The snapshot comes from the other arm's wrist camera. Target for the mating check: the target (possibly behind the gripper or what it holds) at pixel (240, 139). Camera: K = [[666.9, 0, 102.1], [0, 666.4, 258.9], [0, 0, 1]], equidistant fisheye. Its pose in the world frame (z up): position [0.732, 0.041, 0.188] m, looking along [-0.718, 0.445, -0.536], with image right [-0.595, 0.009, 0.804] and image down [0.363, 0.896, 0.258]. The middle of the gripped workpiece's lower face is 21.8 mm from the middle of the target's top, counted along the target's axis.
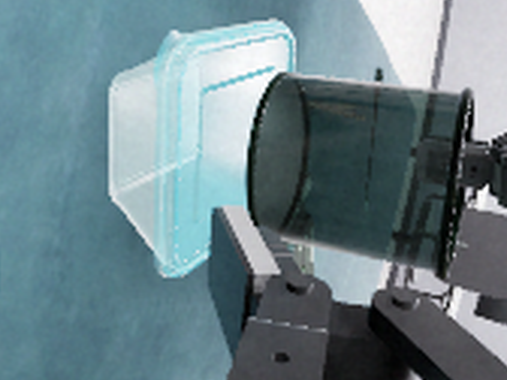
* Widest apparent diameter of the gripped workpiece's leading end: 170 px
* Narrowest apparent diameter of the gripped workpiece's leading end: 56 px
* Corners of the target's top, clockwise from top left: (201, 90), (278, 66), (270, 176), (195, 227)
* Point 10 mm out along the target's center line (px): (258, 143)
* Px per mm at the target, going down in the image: 1.9
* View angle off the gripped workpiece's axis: 71°
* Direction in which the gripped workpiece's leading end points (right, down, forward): [-0.82, -0.19, 0.53]
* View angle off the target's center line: 67°
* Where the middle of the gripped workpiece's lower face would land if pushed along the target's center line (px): (238, 147)
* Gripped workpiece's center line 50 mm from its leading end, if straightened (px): (372, 177)

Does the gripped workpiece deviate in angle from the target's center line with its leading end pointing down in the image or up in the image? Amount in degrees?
Down, 4°

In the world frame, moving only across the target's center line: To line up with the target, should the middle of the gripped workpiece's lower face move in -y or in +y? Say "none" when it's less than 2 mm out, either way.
-y

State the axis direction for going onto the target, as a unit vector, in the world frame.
[0.00, 0.00, -1.00]

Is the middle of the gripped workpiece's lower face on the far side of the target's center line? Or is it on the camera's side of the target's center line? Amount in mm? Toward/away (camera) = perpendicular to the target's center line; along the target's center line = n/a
Can't tell exactly from this view: probably between 5.0 mm to the camera's side and 12.0 mm to the far side. A closer look or another angle would help.

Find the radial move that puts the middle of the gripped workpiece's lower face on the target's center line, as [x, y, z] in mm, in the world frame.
[-2.3, -3.9, 0.0]

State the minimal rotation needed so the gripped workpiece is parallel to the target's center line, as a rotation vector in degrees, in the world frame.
[-3, 2, 0]
